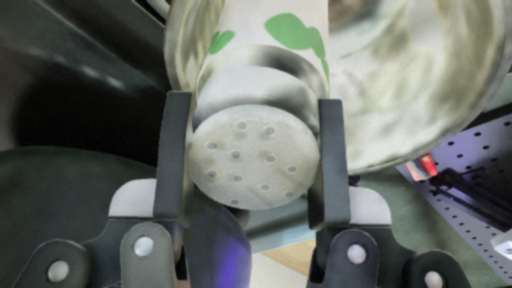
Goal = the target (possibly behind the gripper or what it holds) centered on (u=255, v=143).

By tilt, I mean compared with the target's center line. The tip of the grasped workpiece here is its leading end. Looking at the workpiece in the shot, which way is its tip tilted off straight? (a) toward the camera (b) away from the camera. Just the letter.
b

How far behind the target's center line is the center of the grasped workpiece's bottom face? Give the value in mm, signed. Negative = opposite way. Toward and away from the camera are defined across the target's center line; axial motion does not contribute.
0.5

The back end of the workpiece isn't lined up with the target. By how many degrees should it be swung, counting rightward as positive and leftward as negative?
-5°

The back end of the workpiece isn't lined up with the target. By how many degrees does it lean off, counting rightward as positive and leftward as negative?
+5°
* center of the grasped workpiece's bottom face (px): [253, 157]
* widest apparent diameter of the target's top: 132 px
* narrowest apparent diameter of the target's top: 83 px
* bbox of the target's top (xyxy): [190, 95, 321, 179]
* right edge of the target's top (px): [321, 153]
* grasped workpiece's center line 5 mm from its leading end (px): [253, 168]
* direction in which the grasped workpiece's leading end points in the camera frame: [0.01, -0.64, 0.77]
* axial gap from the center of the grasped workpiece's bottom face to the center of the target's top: 4.9 mm
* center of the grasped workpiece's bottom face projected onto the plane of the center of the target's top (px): [255, 144]
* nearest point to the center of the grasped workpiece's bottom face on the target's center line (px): [254, 156]
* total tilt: 13°
